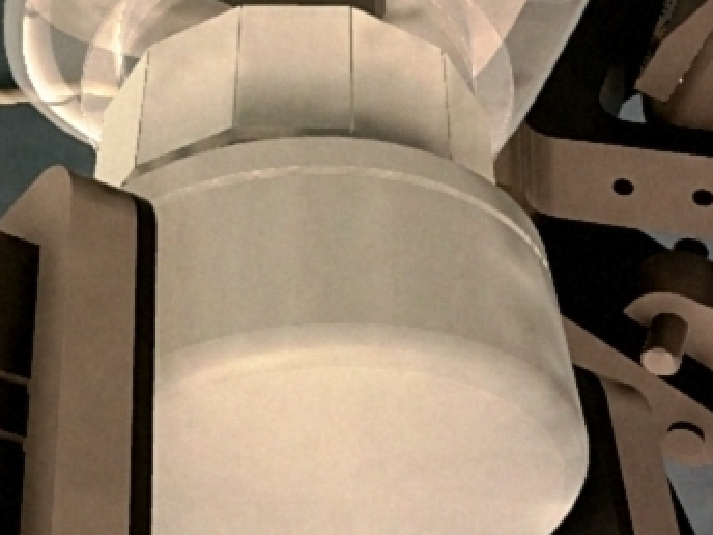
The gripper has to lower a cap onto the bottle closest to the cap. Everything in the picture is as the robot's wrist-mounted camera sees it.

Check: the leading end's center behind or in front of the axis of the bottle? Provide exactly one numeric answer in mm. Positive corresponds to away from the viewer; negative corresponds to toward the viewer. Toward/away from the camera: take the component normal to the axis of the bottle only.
-3.3
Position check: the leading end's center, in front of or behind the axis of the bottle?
in front
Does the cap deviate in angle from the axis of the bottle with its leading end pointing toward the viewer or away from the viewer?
toward
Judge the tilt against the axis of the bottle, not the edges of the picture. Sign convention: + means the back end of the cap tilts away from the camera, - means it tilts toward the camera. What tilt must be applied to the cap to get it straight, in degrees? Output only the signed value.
-4
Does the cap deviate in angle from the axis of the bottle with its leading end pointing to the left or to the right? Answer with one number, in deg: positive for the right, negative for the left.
-6
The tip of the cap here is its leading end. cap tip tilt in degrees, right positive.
-6
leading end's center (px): [288, 306]
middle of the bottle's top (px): [290, 273]
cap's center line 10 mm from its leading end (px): [300, 412]
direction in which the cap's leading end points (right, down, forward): [-0.02, -0.76, 0.65]
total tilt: 7°
